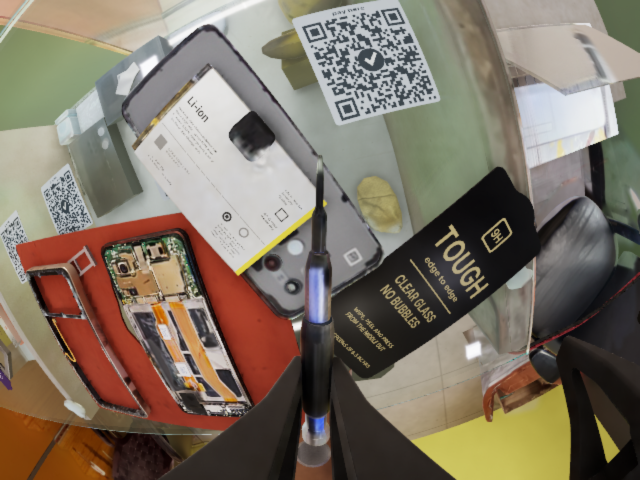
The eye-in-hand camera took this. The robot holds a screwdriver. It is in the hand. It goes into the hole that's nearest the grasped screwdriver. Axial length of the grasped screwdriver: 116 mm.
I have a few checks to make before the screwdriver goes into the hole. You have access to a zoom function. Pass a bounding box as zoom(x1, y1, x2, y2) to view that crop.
zoom(250, 320, 410, 480)
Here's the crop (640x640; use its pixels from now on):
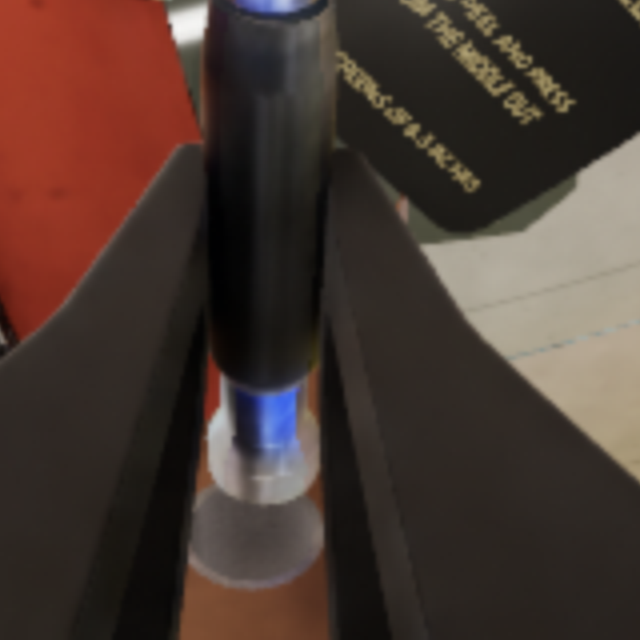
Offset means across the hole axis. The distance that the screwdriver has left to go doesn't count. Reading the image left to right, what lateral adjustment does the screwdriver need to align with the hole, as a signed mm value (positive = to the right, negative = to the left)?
-2.4 mm
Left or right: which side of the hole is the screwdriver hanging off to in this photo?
right
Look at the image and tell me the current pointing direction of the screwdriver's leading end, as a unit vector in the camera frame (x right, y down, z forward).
[-0.01, 0.95, 0.32]
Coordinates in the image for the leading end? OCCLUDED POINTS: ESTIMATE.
[263, 464]
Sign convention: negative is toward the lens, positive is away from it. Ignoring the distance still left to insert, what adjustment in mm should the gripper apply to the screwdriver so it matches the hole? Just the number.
6.0
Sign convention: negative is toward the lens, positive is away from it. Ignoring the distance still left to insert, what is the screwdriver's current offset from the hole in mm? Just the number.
-6.0
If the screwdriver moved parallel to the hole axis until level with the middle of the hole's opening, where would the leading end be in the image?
[274, 566]
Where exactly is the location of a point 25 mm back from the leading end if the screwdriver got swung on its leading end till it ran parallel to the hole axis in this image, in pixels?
[251, 336]
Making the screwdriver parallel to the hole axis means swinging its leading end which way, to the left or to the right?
Right
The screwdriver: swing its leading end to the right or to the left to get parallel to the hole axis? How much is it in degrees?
3° right
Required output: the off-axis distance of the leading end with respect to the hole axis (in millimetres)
6.4
